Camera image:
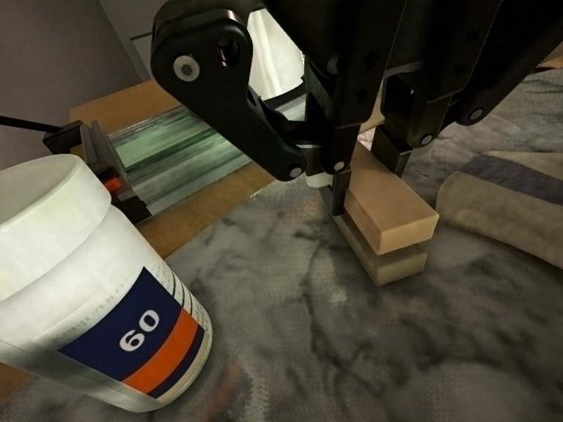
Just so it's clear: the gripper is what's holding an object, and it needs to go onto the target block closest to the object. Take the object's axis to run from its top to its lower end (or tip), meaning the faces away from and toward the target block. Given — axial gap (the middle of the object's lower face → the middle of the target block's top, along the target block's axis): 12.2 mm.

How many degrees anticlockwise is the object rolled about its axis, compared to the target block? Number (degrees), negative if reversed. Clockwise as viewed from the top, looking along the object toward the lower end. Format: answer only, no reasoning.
+0.3
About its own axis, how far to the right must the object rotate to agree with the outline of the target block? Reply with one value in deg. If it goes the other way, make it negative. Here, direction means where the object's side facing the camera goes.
-0.3
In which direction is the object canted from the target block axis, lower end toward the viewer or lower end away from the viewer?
Away
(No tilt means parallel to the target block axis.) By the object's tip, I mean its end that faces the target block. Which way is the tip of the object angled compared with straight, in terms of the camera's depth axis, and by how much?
Away from the camera, 2.2°
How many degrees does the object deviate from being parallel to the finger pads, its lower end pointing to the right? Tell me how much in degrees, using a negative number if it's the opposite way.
-0.2
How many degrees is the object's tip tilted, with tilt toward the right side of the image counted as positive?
-3.2°
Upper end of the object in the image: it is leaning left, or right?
right
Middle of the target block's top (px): (362, 211)
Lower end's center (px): (362, 195)
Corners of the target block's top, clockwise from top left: (319, 184), (354, 172), (428, 252), (376, 270)
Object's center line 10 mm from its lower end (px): (363, 179)
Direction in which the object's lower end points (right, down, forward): [0.17, 0.71, 0.68]
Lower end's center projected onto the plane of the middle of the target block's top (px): (362, 212)
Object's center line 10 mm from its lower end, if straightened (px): (361, 179)
